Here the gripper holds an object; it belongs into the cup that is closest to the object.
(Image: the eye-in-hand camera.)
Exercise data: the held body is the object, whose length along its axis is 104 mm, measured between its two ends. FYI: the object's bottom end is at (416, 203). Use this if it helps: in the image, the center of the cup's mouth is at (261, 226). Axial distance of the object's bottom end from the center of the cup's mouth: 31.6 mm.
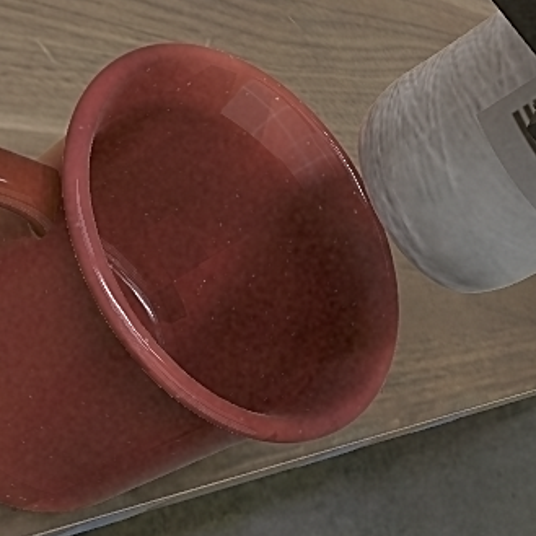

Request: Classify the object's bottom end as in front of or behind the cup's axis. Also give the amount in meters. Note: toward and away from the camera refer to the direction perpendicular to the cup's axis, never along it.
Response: Behind, 0.0100 m
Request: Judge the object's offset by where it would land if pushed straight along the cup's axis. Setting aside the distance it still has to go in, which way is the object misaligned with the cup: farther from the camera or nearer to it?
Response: Farther
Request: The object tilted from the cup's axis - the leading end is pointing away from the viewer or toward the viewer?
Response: Toward
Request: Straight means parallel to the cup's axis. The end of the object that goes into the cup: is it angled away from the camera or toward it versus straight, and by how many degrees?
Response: Toward the camera, 4.1°
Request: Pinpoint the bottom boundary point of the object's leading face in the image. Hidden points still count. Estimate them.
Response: (466, 286)
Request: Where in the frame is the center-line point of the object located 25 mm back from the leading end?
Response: (510, 148)
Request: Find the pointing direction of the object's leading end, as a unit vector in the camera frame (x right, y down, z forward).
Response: [-0.79, 0.48, 0.39]
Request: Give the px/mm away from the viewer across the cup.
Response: 2.9
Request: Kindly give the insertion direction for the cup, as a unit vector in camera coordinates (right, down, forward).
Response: [-0.78, 0.44, 0.45]
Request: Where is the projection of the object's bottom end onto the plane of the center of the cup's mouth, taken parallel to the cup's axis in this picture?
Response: (312, 260)
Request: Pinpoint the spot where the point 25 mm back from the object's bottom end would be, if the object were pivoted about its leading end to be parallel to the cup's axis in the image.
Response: (509, 152)
